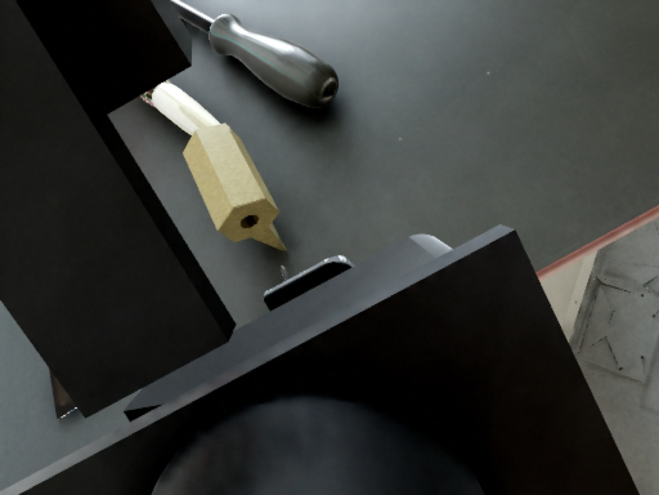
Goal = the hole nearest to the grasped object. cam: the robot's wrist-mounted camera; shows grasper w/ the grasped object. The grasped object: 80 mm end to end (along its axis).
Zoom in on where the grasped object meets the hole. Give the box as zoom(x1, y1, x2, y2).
zoom(190, 160, 320, 290)
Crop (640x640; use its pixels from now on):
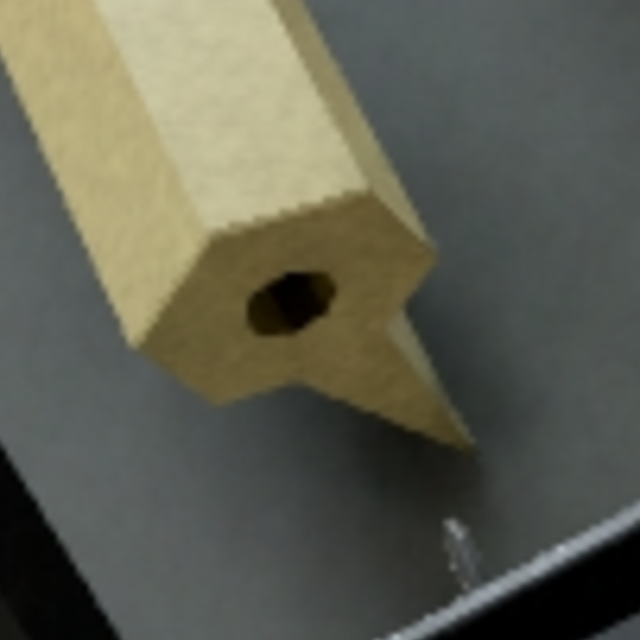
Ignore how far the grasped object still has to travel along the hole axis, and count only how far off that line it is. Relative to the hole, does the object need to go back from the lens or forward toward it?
Forward toward the lens, 7.9 mm.
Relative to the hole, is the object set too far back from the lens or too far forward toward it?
Too far back from the lens, 7.9 mm.
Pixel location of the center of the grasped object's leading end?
[448, 519]
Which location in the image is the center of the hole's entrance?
[290, 303]
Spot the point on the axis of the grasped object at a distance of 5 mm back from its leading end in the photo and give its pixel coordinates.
[469, 567]
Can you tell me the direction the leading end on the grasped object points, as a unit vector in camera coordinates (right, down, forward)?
[-0.40, -0.74, 0.54]
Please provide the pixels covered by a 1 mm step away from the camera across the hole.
6.9
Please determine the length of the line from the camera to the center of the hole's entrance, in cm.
19.7 cm
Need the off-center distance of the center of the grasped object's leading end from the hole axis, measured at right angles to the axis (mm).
8.7
